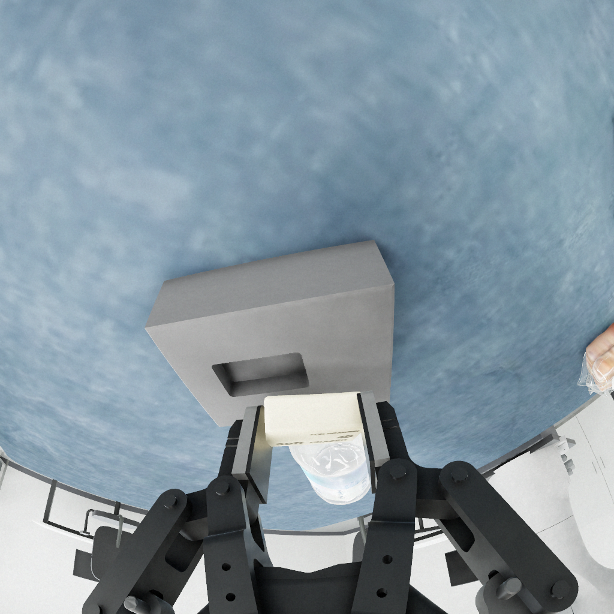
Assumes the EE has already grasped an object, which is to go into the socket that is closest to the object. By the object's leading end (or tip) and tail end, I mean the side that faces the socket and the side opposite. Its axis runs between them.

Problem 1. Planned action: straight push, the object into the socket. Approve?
No. Swing the object's tail end 12.4° toward the viewer, pivoting on its leading end. Twist it 14.8° anticlockwise, as seen from its tail end. Shift the object 22 mm to the left and 3 mm away from the viewer. Then guide it straight in.
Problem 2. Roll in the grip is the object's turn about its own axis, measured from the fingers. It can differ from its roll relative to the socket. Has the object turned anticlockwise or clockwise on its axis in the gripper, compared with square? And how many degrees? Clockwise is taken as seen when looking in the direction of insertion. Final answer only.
15.0° clockwise
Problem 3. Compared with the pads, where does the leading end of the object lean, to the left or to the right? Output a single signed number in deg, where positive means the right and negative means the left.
-0.3
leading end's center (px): x=311, y=403
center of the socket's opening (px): x=262, y=377
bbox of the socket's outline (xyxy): [210, 351, 310, 397]
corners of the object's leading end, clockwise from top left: x=264, y=394, x=363, y=389, x=349, y=409, x=264, y=413
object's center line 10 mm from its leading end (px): x=313, y=425
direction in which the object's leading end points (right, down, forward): [-0.09, -0.81, 0.59]
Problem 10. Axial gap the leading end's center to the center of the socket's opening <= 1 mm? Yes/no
no
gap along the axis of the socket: 17 mm
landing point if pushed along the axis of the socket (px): x=308, y=372
